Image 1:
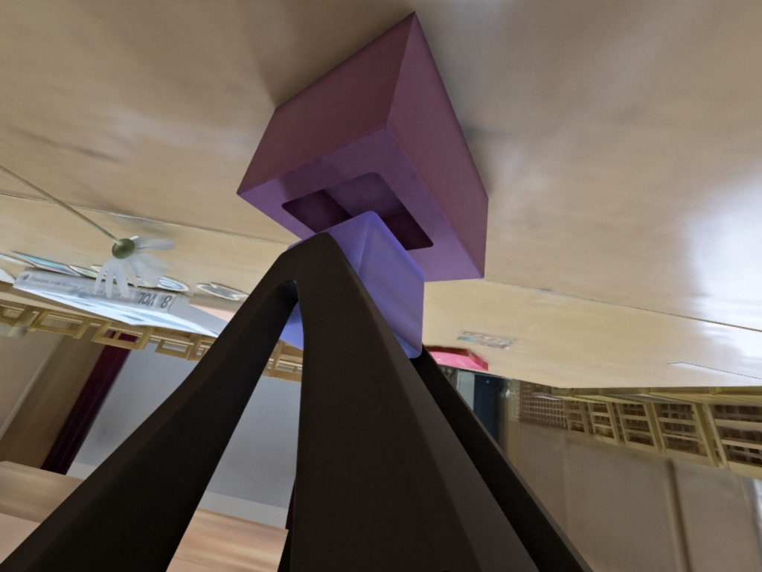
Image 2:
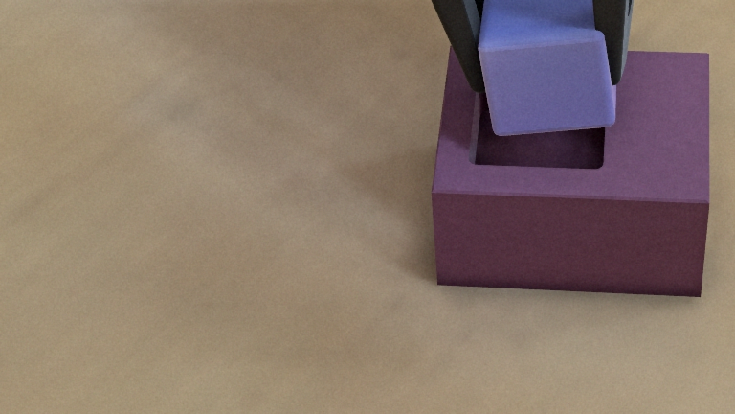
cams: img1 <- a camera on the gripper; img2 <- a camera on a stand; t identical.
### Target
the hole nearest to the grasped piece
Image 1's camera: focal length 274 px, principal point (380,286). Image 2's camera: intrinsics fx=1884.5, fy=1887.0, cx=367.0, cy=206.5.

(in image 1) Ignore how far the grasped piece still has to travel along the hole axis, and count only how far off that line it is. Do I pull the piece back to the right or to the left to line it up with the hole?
left
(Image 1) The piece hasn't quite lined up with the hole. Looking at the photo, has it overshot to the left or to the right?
It has overshot to the right.
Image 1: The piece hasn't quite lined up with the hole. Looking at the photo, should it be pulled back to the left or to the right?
It should be pulled back to the left.
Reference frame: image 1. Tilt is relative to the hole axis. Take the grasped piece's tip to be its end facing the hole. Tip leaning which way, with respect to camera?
Away from the camera.
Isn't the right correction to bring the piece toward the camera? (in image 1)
Yes
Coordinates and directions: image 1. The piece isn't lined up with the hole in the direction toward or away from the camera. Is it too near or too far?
Too far
